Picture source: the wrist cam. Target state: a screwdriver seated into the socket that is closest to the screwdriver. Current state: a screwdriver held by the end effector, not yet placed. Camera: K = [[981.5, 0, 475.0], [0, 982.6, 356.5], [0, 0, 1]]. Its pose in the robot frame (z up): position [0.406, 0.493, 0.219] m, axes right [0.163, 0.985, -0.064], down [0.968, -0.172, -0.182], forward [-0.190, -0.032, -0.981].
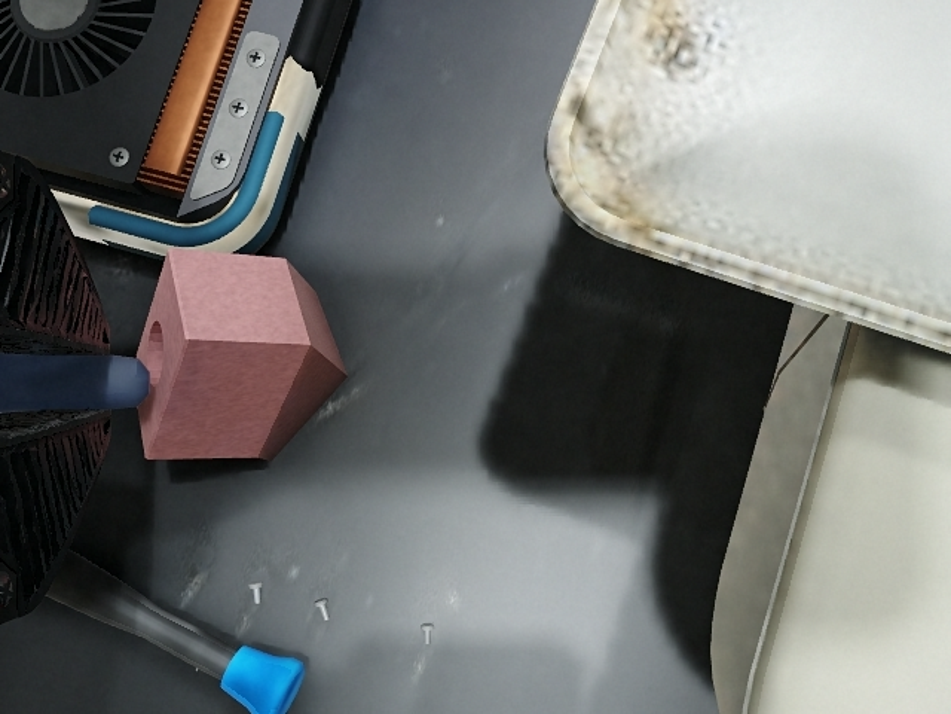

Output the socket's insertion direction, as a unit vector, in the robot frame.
[0.07, 0.82, -0.57]
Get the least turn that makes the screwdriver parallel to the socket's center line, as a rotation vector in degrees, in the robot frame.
[-18, 3, 2]
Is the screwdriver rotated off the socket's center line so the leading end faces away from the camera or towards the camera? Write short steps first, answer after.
If it were straight, the screwdriver would be seen about 77° from end-on
It's seen about 96° from end-on
Its tail end leans 96 - 77 = 19° away from the camera, so its leading end points towards the camera
=> towards
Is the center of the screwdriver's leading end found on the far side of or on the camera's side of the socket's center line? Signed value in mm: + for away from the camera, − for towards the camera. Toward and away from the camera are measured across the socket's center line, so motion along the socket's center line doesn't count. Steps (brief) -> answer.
Leading end at (149, 382), socket at (155, 353)
Gap along the axis ≈ 1.6 mm
Pushed straight in, it lands at (157, 382)
Its miss has a component of 3.6 px towards the camera
Scale that way ≈ 1.24 px/mm
Offset = 3.6 / 1.24 = 2.9 mm
=> -2.9
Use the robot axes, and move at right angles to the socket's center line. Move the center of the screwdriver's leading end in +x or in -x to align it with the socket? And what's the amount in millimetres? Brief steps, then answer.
Move down in the image ≈ -5.8 mm, along [0.97, -0.20, -0.16]
Move away from the camera ≈ 2.9 mm, along [-0.24, -0.54, -0.80]
x: -5.8 × 0.97 + 2.9 × -0.24 = -6.3 mm
=> -x, 6.3 mm
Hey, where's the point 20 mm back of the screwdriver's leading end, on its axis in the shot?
(39, 381)
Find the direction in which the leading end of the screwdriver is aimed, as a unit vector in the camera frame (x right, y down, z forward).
[0.98, 0.01, 0.22]
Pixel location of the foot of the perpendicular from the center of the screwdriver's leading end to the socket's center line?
(146, 353)
